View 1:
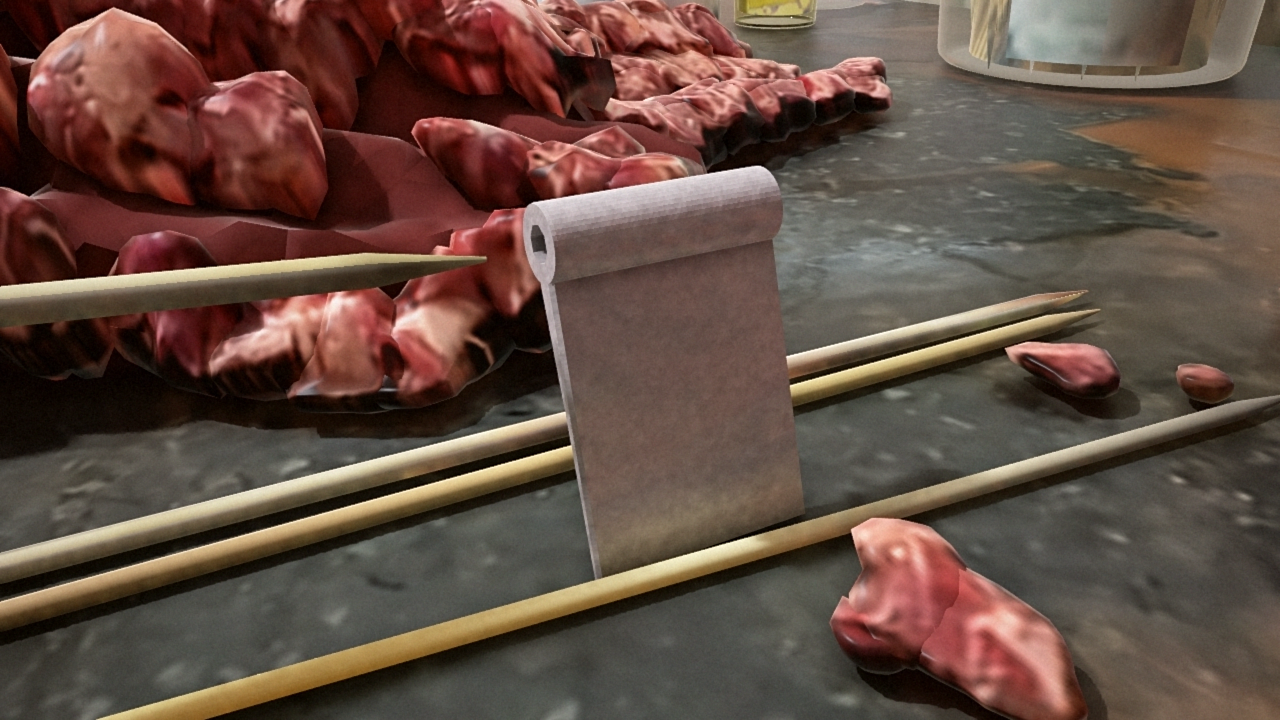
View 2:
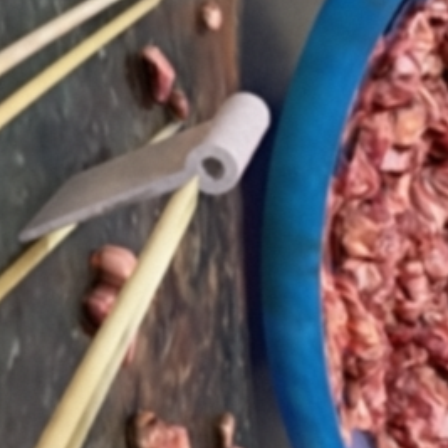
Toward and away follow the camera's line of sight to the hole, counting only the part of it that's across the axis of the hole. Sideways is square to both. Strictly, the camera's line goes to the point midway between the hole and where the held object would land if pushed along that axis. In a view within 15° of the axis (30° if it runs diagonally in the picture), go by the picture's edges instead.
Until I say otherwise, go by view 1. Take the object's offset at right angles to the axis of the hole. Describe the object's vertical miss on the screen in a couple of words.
Too far down
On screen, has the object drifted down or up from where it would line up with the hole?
Down
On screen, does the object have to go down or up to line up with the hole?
Up
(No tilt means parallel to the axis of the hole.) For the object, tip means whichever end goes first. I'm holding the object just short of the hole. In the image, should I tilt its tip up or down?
Up
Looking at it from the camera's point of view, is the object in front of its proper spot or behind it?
behind
